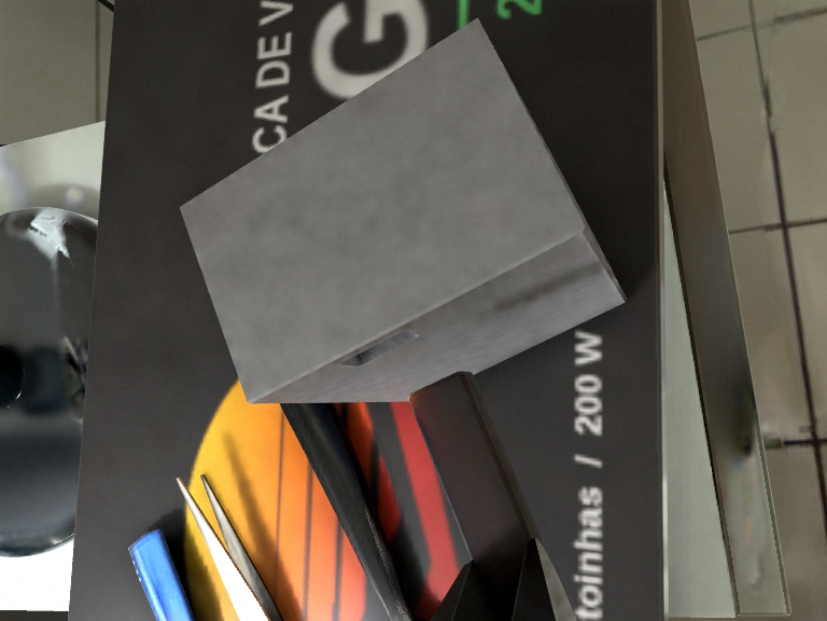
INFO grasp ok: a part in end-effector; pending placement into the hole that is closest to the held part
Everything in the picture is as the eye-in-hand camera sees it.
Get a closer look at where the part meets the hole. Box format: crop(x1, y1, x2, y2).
crop(200, 250, 550, 600)
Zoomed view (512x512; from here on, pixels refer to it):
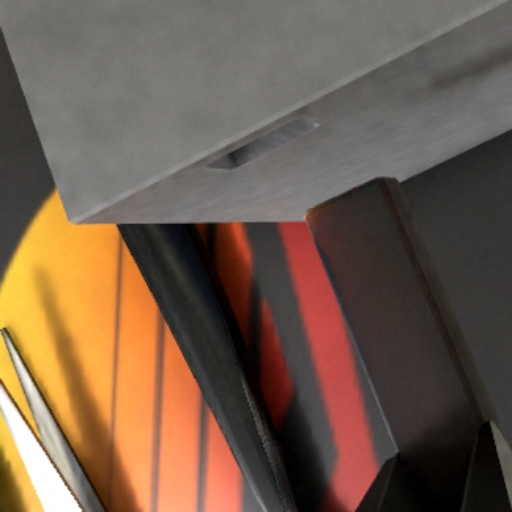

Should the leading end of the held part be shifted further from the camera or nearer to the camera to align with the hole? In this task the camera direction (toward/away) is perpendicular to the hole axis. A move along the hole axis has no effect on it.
Nearer

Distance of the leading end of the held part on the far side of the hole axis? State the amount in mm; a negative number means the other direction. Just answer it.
+2.5

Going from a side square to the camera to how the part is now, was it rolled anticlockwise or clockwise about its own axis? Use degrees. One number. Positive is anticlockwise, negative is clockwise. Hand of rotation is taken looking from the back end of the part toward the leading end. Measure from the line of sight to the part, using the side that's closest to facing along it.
+18

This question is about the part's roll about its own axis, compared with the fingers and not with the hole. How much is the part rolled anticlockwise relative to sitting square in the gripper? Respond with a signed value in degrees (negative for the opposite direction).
0

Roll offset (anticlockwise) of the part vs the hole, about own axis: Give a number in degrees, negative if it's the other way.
+2

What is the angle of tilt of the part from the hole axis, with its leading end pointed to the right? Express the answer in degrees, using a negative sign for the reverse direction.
+1

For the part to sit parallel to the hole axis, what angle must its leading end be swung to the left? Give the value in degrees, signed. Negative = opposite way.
+1
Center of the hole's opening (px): (263, 145)
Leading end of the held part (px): (349, 193)
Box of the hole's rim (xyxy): [202, 118, 322, 169]
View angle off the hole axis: 77°
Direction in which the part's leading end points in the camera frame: [-0.37, -0.90, 0.25]
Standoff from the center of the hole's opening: 8.1 mm
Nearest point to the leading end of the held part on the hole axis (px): (291, 213)
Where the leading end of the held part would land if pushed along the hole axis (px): (320, 126)
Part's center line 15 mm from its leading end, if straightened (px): (404, 322)
